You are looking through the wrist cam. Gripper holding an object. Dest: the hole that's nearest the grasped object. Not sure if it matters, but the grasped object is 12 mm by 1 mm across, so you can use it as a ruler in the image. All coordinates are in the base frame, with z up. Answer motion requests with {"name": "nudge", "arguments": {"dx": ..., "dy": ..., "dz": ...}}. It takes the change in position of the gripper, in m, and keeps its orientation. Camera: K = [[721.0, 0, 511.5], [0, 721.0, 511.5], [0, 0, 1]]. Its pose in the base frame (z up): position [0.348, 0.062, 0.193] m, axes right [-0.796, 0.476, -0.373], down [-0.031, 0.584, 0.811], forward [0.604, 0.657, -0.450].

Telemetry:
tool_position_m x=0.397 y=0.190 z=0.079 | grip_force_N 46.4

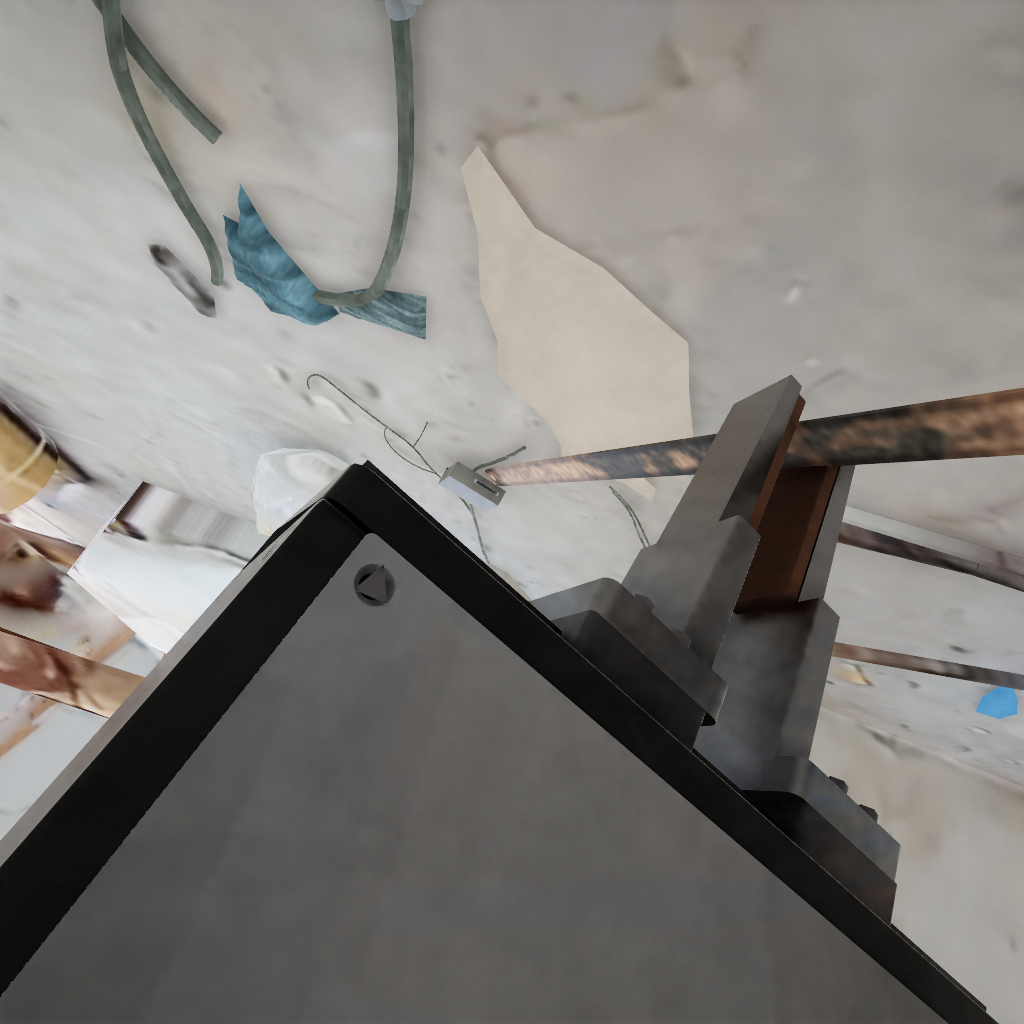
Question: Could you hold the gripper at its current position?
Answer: {"name": "nudge", "arguments": {"dx": 0.000, "dy": 0.000, "dz": 0.000}}
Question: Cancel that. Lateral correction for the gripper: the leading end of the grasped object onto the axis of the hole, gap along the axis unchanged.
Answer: {"name": "nudge", "arguments": {"dx": 0.000, "dy": 0.002, "dz": 0.005}}
